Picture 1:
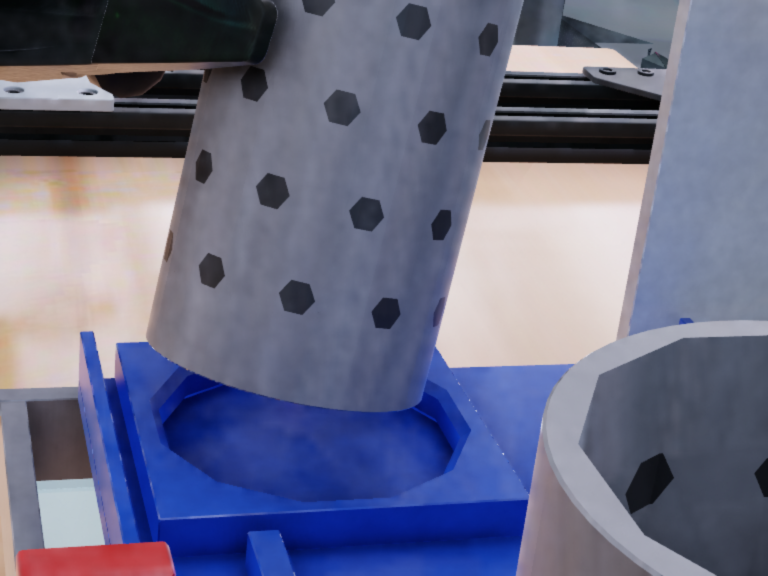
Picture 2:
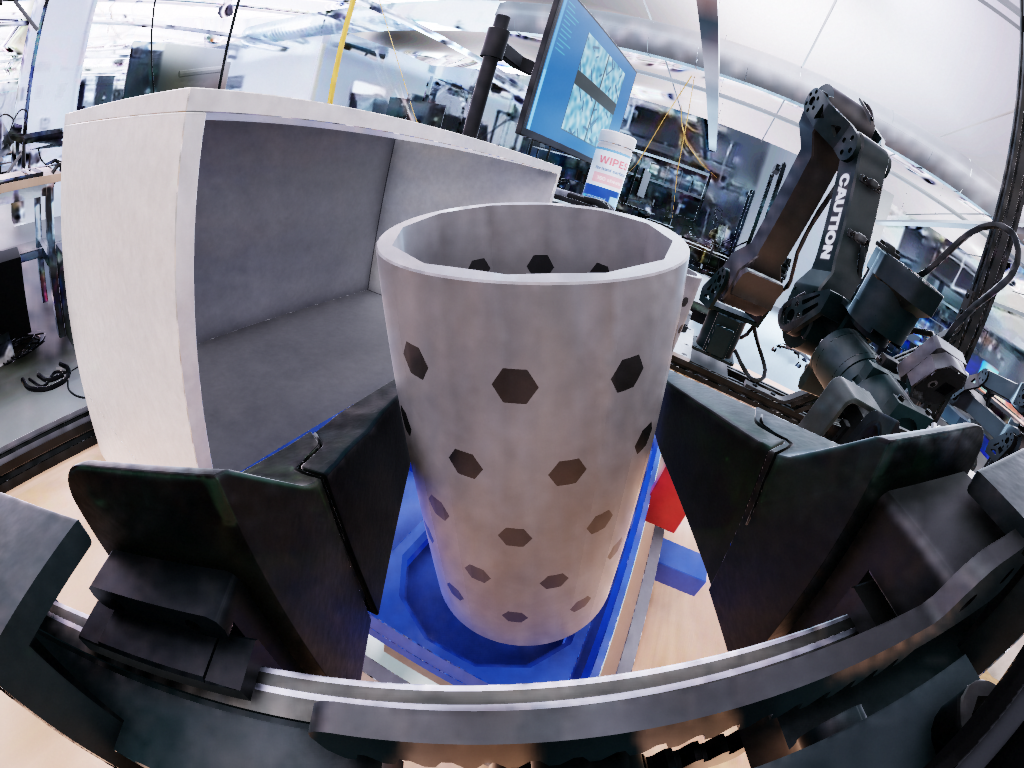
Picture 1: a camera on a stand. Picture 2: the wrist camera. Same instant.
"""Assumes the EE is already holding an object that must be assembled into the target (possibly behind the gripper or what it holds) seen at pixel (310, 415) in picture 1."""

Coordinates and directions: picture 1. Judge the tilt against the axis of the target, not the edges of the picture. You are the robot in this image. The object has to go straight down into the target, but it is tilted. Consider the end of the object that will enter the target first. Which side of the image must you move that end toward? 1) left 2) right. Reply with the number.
2
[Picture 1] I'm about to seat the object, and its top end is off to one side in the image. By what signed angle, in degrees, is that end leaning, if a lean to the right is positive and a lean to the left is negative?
8°
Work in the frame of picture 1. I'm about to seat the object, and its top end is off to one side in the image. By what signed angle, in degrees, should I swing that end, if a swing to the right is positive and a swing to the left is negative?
-8°
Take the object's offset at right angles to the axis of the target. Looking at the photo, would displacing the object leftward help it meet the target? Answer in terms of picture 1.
No
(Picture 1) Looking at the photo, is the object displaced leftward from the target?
Yes
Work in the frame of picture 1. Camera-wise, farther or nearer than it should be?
Nearer
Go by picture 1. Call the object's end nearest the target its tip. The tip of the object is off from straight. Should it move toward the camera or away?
away
